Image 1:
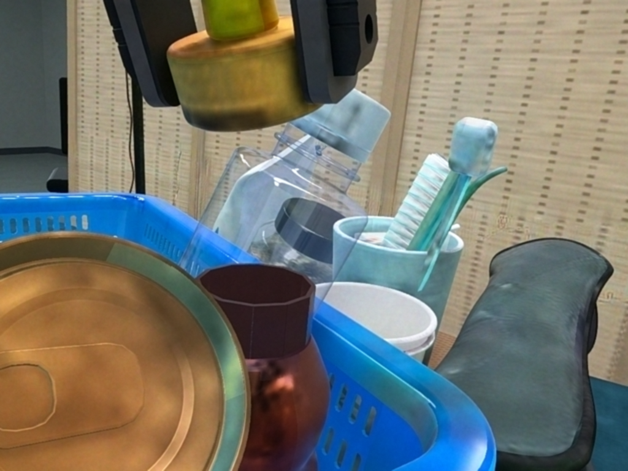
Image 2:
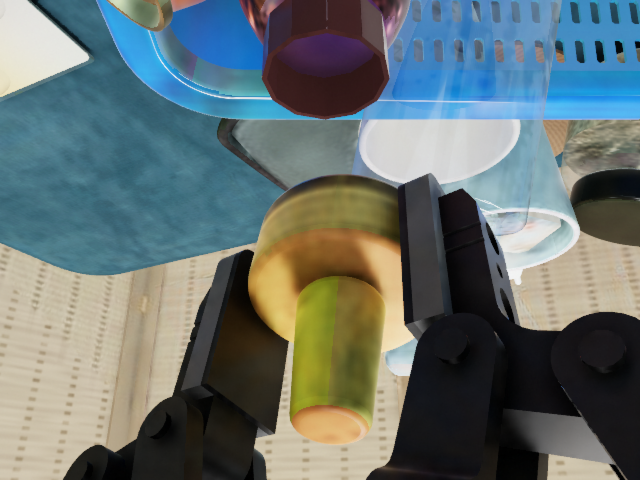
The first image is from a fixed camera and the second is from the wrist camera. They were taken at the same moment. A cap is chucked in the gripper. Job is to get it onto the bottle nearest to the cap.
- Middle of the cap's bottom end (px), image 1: (259, 105)
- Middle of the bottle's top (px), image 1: (256, 282)
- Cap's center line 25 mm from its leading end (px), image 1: (239, 8)
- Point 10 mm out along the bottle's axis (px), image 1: (258, 249)
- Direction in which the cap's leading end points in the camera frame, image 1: [0.15, 0.84, 0.53]
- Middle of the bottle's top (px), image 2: (325, 79)
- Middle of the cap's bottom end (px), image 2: (347, 240)
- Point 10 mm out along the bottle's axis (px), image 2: (325, 107)
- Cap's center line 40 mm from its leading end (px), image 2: (333, 388)
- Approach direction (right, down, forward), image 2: [-0.01, -0.90, 0.44]
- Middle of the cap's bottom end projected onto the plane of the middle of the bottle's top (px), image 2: (341, 79)
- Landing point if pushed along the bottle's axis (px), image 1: (249, 276)

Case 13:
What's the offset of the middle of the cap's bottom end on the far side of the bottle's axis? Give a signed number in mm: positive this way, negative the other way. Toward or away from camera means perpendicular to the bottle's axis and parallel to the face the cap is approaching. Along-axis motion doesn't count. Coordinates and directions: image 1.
4.0

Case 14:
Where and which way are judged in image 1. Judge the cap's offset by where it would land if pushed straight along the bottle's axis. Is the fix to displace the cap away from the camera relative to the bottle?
No

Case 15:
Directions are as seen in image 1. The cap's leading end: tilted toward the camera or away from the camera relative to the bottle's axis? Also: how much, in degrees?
Away, 16°

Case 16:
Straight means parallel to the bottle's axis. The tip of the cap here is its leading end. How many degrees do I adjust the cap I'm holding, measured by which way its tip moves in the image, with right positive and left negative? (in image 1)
-15°

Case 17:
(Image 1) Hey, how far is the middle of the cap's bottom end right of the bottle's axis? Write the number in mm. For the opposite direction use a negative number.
-2.1

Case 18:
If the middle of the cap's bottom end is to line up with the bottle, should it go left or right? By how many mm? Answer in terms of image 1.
Right, 2.1 mm

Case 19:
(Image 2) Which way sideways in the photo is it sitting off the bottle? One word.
right

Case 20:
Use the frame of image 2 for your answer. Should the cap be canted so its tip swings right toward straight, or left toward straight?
Left
